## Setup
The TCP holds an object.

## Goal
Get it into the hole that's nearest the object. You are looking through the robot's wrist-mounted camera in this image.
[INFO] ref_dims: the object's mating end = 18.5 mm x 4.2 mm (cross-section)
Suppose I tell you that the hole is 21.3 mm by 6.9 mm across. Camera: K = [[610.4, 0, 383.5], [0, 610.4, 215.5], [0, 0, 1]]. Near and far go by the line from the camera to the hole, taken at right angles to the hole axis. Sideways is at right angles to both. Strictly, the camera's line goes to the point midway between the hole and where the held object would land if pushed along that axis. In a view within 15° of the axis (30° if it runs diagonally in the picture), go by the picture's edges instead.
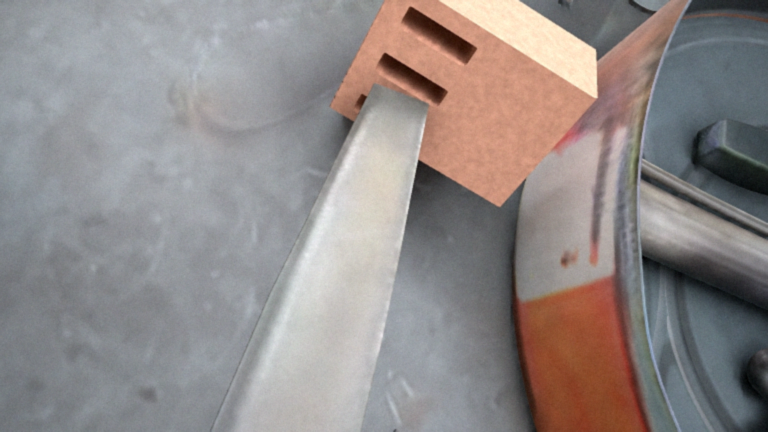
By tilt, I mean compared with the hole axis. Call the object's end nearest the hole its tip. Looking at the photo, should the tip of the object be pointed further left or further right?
It should be pointed further right.
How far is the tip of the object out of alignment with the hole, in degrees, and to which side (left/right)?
4.1 degrees, left
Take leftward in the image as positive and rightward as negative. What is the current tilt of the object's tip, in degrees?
4.1°
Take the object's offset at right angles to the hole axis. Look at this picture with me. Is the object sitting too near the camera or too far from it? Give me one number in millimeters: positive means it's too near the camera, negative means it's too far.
-2.7 mm
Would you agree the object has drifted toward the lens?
No
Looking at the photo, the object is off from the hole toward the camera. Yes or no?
No
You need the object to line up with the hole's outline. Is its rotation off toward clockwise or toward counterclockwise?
It's off toward counterclockwise.
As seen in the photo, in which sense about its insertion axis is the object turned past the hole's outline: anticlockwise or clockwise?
anticlockwise
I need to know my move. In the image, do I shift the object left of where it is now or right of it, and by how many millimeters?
Right of it, 0.6 mm
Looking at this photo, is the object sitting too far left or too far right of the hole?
It's sitting too far left.
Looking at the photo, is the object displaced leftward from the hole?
Yes
